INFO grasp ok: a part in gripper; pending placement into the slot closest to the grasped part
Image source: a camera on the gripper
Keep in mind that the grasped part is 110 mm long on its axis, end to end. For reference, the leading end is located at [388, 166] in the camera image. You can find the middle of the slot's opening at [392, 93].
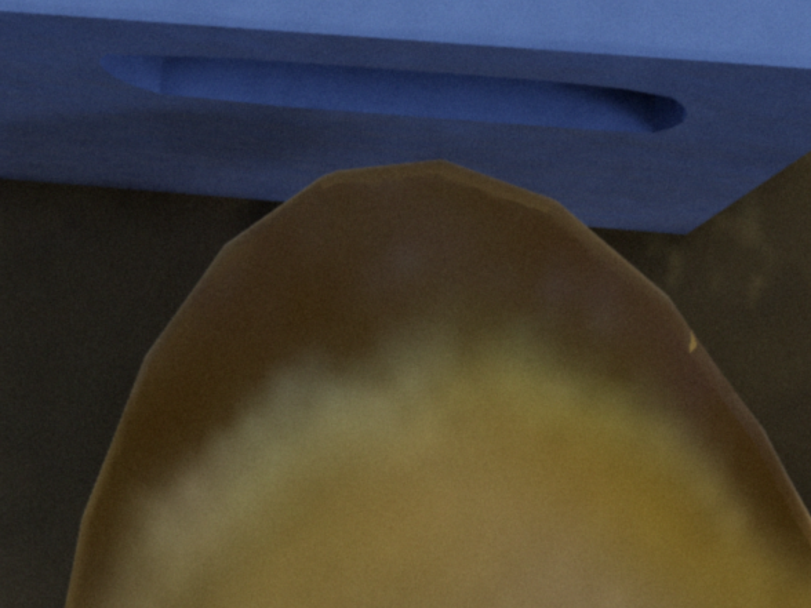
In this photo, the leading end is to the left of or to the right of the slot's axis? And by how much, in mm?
0 mm

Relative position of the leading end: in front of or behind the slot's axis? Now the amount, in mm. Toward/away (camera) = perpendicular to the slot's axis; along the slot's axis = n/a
3 mm in front

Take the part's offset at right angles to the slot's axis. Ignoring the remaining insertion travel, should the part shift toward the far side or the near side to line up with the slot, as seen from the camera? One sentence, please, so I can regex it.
It should shift toward the far side.

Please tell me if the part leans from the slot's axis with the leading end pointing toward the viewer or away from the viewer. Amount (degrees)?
0°

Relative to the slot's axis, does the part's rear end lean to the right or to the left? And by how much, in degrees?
11° right

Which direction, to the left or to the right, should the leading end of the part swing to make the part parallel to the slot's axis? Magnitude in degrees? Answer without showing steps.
11° right
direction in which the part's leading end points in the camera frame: [-0.10, -0.99, 0.03]
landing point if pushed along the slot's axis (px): [396, 85]
